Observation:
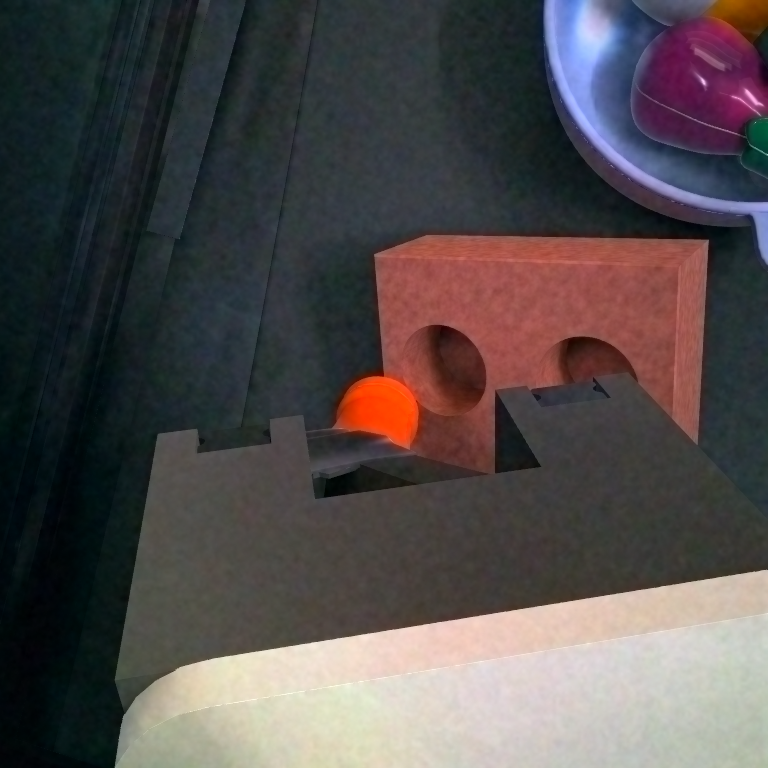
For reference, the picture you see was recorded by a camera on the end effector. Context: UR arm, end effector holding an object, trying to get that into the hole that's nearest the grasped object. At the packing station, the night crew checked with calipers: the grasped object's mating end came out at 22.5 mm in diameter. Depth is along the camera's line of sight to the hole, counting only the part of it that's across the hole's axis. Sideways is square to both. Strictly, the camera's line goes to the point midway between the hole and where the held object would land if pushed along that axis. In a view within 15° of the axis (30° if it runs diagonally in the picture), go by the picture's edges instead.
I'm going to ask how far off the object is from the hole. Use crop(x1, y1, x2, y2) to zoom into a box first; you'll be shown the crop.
crop(320, 200, 580, 460)
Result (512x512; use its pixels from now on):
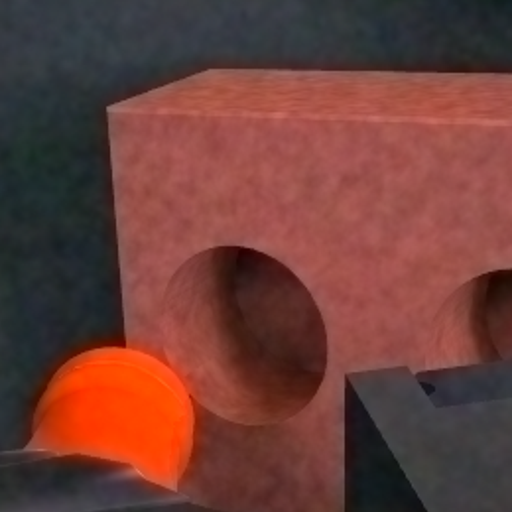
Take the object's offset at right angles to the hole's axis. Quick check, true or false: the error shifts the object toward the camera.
True
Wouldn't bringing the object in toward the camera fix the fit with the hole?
No
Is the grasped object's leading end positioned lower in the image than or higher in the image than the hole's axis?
higher
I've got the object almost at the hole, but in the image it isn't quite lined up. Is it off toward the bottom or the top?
top
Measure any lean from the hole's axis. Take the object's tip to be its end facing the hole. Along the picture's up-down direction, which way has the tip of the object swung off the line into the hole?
Upward
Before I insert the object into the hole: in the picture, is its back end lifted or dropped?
Dropped
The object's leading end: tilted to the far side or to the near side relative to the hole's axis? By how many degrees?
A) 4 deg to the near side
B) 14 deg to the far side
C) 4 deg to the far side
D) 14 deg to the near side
B
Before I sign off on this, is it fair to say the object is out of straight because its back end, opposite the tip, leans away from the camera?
No
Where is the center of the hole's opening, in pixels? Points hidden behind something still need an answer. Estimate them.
(241, 337)
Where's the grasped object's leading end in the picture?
(119, 412)
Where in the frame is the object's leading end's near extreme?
(174, 369)
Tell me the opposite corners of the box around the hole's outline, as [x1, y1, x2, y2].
[160, 245, 327, 425]
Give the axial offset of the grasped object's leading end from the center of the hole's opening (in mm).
37
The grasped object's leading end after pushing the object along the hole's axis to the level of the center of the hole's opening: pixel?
(246, 328)
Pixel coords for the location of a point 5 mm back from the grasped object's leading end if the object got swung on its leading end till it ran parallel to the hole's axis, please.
(99, 425)
